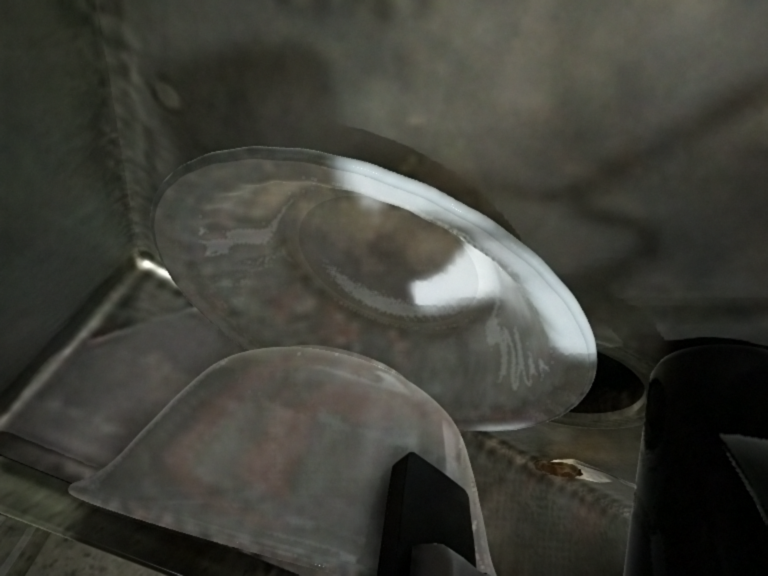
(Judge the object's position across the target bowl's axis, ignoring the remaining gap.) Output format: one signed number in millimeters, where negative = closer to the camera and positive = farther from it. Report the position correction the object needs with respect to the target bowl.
-11.5
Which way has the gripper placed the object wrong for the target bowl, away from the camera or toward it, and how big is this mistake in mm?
Away from the camera, 11.5 mm.
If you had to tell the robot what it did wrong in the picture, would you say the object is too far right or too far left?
I'd say it's too far right.
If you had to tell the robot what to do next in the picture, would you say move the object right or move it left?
I'd say move it left.
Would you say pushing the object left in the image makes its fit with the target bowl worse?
No
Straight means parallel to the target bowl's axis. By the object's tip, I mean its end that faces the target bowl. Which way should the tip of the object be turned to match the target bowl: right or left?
Right
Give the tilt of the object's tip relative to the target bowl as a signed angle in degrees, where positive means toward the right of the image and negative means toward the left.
-7°
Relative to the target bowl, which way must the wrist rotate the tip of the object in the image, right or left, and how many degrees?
Right, 7 degrees
